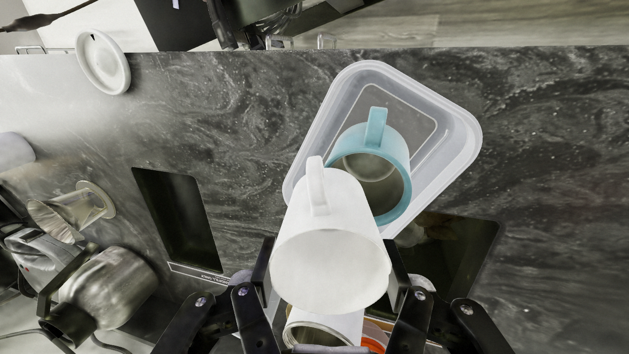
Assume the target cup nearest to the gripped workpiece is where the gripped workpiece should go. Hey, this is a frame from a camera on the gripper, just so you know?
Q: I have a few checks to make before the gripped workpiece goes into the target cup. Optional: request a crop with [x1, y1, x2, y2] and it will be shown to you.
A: [220, 60, 480, 320]
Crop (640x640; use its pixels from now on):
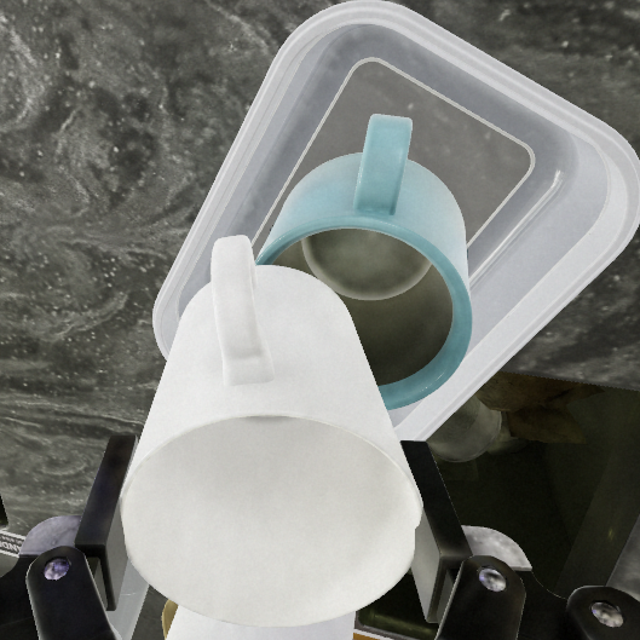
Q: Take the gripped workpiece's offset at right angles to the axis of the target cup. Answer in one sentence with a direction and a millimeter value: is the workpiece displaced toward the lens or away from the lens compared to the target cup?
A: It is displaced 14.5 mm away from the lens.
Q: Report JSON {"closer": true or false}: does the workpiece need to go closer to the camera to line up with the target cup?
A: {"closer": true}
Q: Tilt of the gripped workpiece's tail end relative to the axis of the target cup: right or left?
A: Right
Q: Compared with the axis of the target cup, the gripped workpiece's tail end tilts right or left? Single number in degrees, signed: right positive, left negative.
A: 13
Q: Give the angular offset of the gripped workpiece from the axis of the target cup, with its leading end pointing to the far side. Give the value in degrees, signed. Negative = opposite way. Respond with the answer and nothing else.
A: 5
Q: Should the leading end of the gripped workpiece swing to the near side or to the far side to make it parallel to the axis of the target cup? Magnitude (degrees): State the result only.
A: Near side, 5 degrees
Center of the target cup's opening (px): (349, 324)
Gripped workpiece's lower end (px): (265, 345)
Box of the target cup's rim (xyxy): [249, 227, 461, 406]
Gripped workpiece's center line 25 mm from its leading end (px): (266, 386)
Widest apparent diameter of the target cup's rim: 214 px
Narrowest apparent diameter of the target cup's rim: 176 px
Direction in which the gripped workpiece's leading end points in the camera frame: [0.04, -0.45, 0.89]
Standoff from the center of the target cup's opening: 8.7 mm
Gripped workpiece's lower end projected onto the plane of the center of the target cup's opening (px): (270, 332)
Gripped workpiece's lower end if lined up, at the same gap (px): (347, 337)
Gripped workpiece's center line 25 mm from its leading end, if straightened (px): (247, 386)
